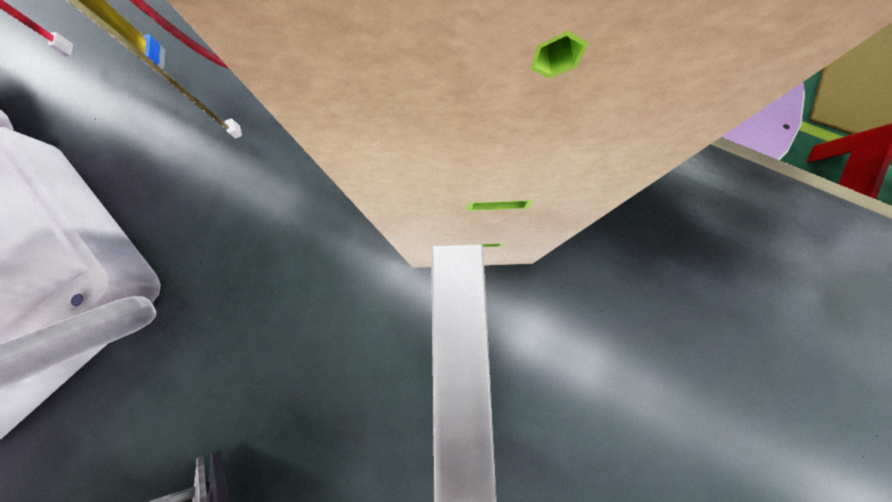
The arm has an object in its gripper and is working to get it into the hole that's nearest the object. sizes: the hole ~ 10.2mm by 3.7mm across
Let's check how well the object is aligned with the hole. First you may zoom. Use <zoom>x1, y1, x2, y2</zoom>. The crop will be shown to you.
<zoom>230, 70, 660, 500</zoom>
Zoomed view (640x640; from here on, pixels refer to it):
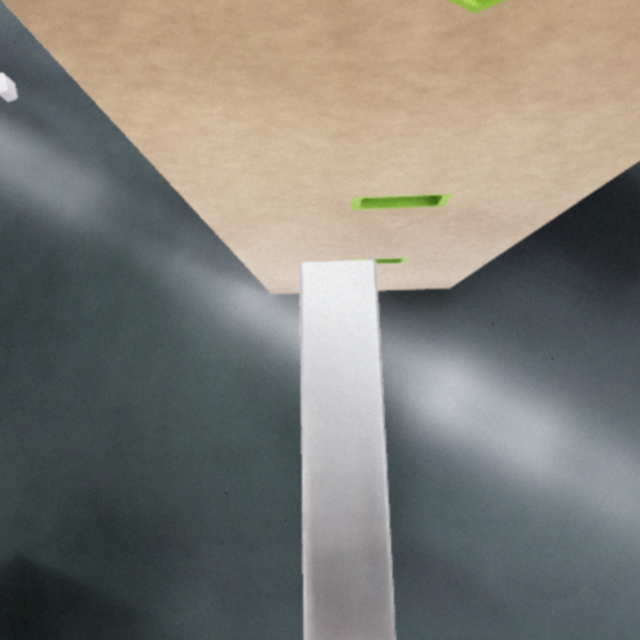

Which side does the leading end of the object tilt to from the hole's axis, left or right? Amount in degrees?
1° right

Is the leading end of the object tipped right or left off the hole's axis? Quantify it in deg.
1° right

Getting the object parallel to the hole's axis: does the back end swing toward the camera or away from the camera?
toward

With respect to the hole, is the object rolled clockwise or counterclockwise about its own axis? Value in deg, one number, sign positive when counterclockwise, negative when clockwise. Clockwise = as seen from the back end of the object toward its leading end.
+2

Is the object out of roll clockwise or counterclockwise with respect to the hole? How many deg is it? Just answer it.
2° counterclockwise

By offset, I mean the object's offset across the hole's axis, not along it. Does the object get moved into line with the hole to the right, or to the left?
right

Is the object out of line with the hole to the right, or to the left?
left

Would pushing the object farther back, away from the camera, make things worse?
No

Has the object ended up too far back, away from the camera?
No

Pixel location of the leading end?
[337, 262]

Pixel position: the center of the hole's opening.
[400, 202]

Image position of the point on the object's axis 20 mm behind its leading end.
[342, 449]

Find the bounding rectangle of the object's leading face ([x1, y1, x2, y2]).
[299, 259, 376, 264]

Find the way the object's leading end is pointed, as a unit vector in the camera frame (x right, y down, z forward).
[-0.02, -0.99, 0.12]

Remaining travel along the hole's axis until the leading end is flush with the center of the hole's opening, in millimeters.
9.0 mm

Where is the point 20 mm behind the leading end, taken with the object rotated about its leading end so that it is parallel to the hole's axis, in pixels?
[345, 454]
